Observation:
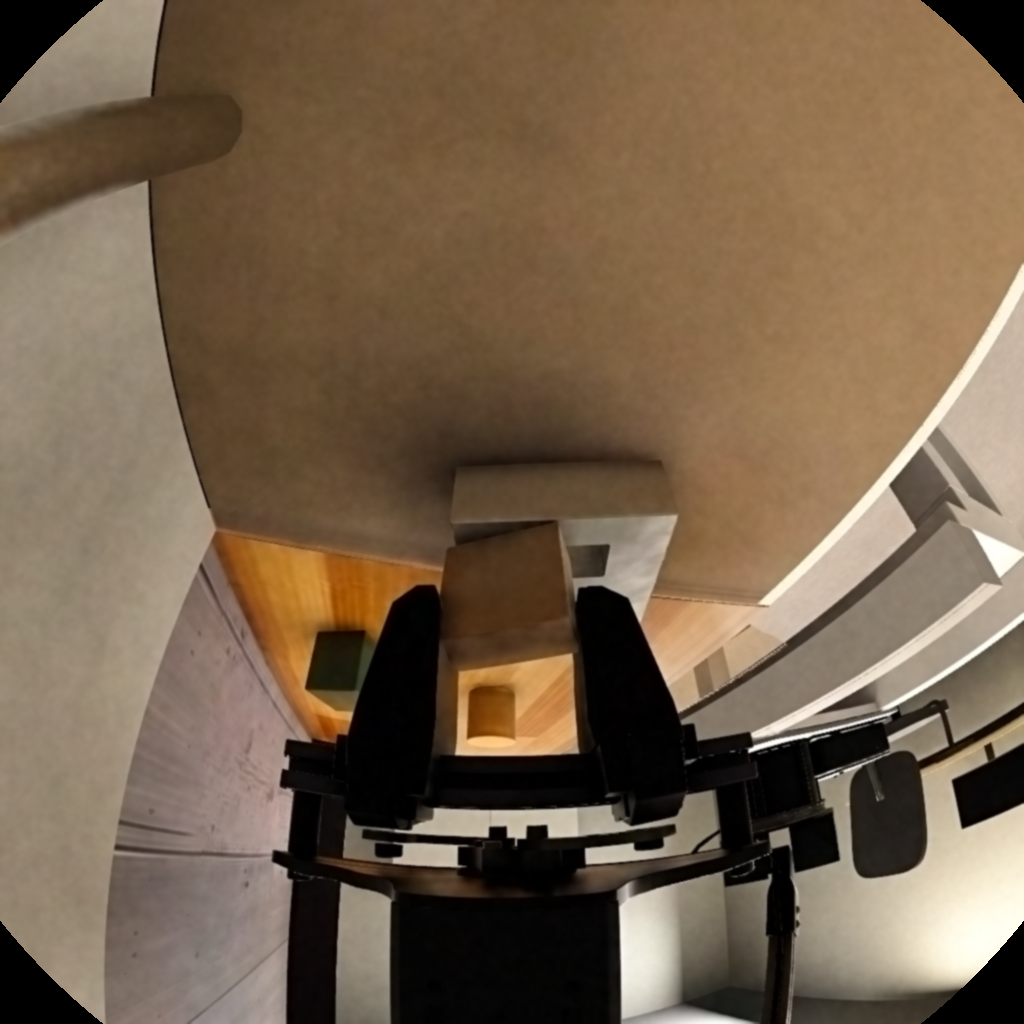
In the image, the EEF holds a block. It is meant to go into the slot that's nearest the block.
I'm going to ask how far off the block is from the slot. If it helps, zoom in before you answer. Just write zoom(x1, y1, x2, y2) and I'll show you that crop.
zoom(290, 430, 690, 830)
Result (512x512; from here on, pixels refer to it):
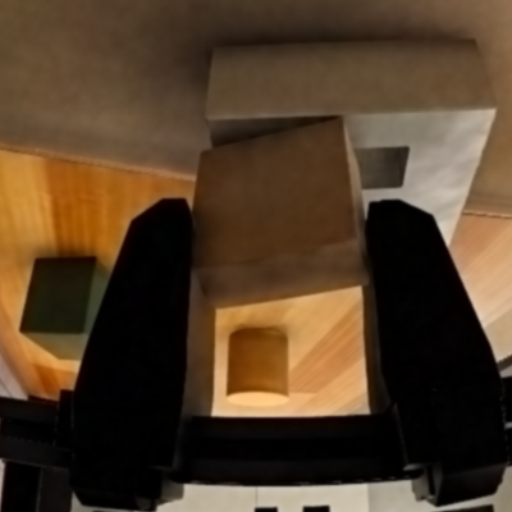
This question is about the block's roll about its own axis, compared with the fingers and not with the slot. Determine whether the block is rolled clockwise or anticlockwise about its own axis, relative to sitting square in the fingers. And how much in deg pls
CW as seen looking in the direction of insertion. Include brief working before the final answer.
Across its leading end, its midline runs from (212, 172) to (351, 141)
Square in the fingers, that would run from (207, 160) to (353, 154)
So it's rolled about 15° anticlockwise
=> Anticlockwise, 15 degrees
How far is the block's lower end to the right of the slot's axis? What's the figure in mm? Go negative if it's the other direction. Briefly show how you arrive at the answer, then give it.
Leading end at (279, 157), slot at (336, 171)
Gap along the axis ≈ 1.8 mm
Pushed straight in, it lands at (279, 150)
Its miss has a component of 55.2 px to the left
Scale that way ≈ 4.79 px/mm
Offset = 55.2 / 4.79 = 11.5 mm
=> -11.5
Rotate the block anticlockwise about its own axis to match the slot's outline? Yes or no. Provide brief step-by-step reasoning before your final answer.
Across its leading end, its midline runs from (212, 172) to (351, 141)
Matched to the slot, that would run from (207, 160) to (353, 155)
So it's rolled about 15° anticlockwise
=> No
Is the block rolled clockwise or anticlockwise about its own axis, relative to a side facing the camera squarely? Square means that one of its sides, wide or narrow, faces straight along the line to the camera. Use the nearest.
Anticlockwise
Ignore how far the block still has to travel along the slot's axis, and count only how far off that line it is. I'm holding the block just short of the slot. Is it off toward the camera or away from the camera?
It's off toward the camera.
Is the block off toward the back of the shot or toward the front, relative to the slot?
Toward the front
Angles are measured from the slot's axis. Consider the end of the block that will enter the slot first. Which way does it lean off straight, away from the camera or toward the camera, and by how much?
Away from the camera, 7°
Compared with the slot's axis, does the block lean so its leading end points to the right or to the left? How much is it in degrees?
0 degrees
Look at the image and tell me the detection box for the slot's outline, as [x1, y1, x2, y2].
[262, 146, 410, 193]
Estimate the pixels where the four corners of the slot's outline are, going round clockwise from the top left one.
(262, 151), (410, 146), (402, 187), (267, 193)
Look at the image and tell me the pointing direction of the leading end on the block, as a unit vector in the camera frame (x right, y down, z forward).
[0.00, -0.64, 0.77]
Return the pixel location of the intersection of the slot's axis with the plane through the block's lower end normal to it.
(336, 177)
